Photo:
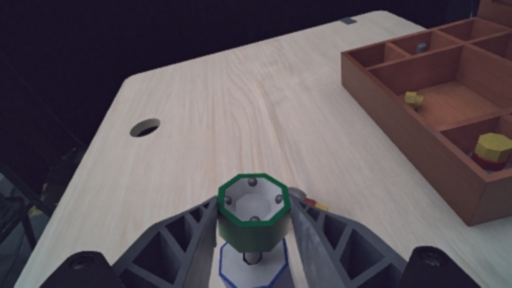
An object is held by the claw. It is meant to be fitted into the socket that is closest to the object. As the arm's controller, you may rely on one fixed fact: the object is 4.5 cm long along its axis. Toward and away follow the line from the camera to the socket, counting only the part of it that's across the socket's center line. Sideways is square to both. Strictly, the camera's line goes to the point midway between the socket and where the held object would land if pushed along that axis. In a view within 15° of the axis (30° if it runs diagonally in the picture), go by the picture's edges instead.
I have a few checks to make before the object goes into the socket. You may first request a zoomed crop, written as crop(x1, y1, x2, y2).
crop(210, 188, 310, 288)
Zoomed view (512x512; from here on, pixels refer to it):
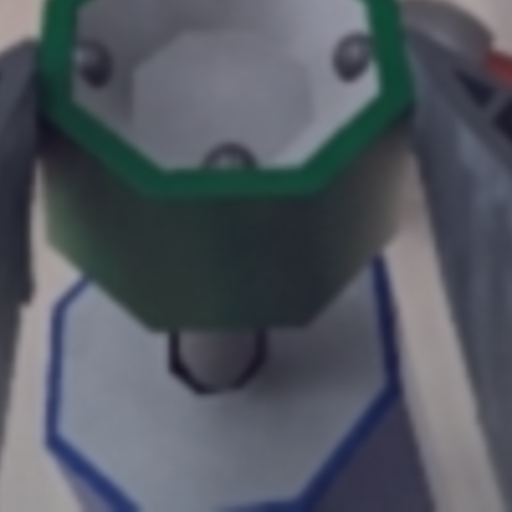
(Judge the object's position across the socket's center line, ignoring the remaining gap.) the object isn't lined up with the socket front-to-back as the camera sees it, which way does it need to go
back, away from the camera
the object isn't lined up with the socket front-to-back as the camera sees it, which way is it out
forward, toward the camera
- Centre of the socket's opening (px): [218, 344]
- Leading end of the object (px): [217, 364]
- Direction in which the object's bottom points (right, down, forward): [-0.02, 0.81, 0.58]
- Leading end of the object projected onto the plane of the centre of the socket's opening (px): [219, 371]
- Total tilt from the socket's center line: 13.5°
